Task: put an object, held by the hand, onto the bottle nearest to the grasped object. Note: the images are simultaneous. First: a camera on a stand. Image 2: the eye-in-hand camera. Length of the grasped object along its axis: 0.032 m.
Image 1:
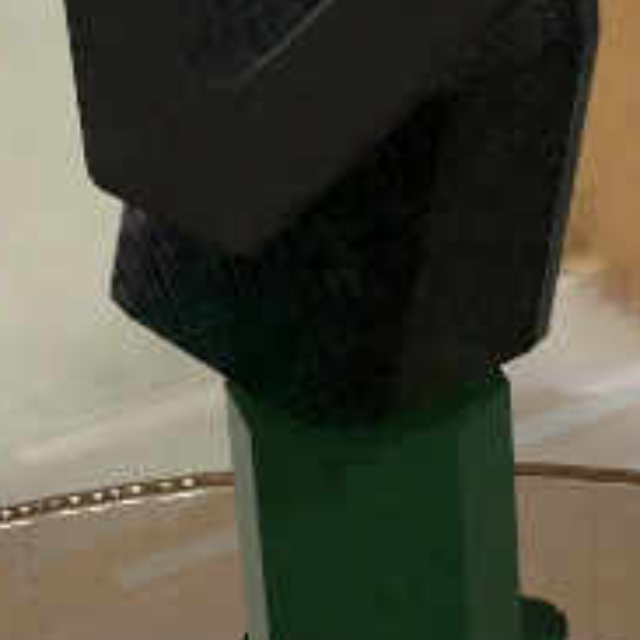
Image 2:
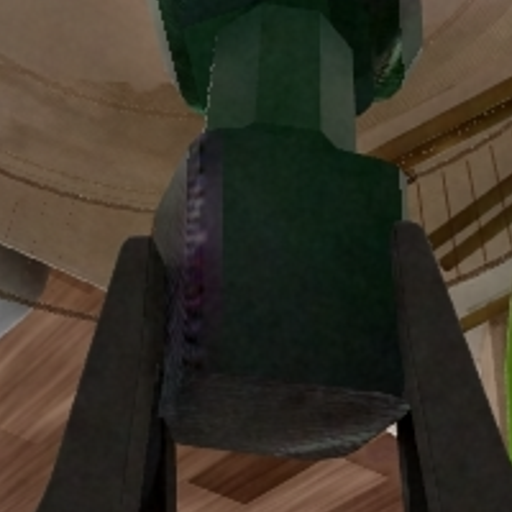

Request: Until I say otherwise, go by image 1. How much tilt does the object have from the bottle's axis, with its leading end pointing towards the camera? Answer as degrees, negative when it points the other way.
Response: -4

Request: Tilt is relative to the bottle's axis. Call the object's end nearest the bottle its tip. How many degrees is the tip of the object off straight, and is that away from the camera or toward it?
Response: 4°, away from the camera

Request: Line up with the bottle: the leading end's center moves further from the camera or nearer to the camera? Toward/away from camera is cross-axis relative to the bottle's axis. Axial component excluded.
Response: nearer

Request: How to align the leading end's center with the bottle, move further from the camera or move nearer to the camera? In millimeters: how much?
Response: nearer, 1.4 mm

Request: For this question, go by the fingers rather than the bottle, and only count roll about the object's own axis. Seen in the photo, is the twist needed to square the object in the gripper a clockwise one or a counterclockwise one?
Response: It's a counterclockwise twist.

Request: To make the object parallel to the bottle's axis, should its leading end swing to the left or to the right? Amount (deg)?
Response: right, 12°

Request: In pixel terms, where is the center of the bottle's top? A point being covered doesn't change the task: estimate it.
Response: (366, 381)

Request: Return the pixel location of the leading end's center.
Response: (330, 307)

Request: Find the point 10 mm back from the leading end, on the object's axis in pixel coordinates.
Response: (347, 202)

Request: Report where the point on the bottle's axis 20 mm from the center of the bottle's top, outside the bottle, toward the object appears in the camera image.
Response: (350, 165)

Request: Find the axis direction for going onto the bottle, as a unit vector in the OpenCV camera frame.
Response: [0.06, 0.86, 0.50]

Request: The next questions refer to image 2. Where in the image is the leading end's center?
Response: (276, 201)

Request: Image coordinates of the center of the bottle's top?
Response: (275, 183)

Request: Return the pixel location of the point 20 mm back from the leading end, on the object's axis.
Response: (276, 333)

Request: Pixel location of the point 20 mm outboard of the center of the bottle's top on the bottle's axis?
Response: (271, 289)

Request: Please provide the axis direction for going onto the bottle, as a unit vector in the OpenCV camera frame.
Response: [0.03, -0.72, 0.69]

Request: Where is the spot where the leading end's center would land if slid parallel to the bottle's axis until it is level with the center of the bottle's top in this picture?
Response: (277, 169)

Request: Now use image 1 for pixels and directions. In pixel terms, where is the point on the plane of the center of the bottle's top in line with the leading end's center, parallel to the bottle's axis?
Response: (335, 376)

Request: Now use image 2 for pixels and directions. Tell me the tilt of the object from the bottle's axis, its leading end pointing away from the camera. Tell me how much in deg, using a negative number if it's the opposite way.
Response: -12

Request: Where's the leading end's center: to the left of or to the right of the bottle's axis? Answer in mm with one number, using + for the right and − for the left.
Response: 0.2
